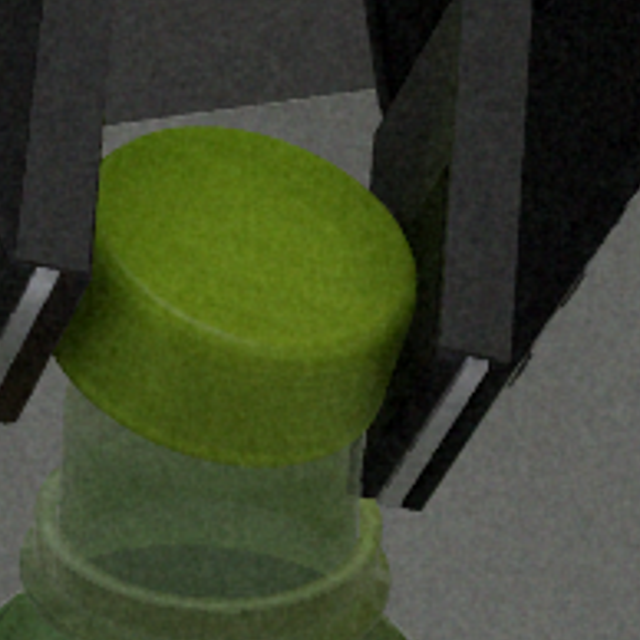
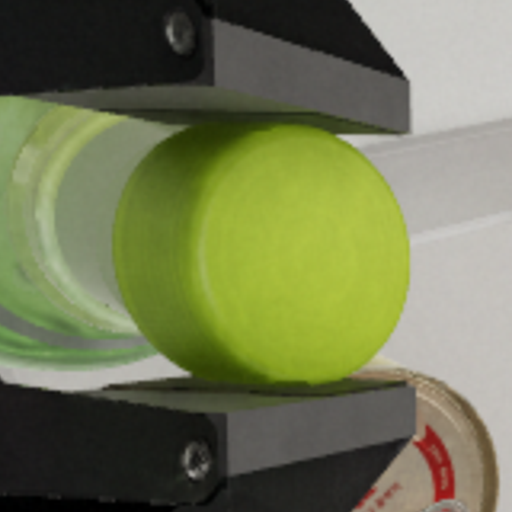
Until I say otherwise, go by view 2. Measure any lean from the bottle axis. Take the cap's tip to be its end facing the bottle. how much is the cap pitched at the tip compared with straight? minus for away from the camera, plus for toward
+6°
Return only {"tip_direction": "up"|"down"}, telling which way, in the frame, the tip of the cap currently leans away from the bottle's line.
{"tip_direction": "down"}
